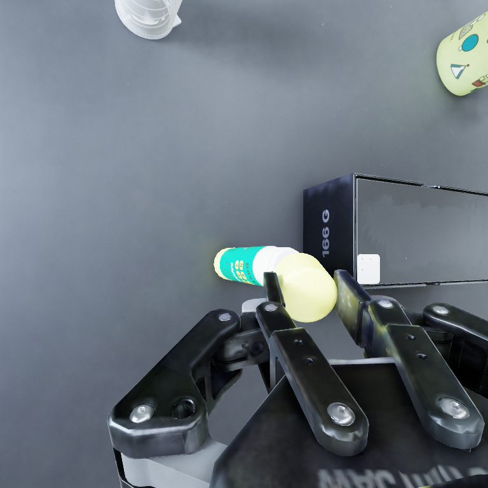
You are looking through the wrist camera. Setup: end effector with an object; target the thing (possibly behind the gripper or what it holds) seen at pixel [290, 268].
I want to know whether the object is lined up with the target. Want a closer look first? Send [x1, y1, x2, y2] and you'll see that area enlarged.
[240, 210, 380, 350]
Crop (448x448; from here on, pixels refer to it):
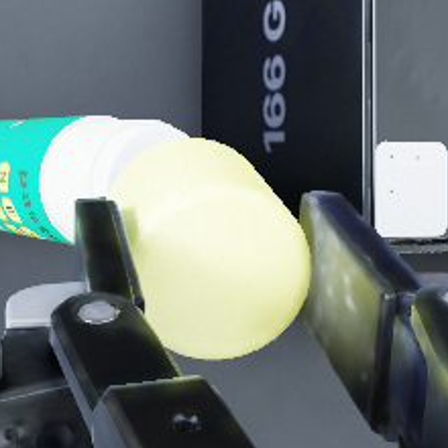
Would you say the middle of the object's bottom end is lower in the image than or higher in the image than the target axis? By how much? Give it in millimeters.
5.4 mm lower
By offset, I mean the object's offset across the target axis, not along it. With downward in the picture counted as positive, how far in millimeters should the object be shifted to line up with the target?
-5.4 mm
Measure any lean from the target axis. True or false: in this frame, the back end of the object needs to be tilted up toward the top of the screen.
True
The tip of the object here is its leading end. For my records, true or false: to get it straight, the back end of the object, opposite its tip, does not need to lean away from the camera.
False
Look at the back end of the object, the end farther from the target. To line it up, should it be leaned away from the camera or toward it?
Away
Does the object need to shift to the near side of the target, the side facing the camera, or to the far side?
far
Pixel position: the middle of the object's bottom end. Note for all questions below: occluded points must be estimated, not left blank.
(186, 216)
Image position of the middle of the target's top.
(160, 186)
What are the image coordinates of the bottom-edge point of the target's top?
(155, 248)
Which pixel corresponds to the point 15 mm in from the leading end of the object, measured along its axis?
(201, 245)
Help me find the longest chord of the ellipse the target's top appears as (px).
125
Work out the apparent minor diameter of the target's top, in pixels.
106
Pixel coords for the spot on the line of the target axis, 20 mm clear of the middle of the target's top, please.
(219, 190)
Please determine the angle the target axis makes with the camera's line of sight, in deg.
32
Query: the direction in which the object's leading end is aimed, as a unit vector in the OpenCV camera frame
[-0.01, -0.23, 0.97]
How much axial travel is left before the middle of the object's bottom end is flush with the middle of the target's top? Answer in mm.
11.6 mm
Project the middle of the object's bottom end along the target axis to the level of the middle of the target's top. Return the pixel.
(153, 212)
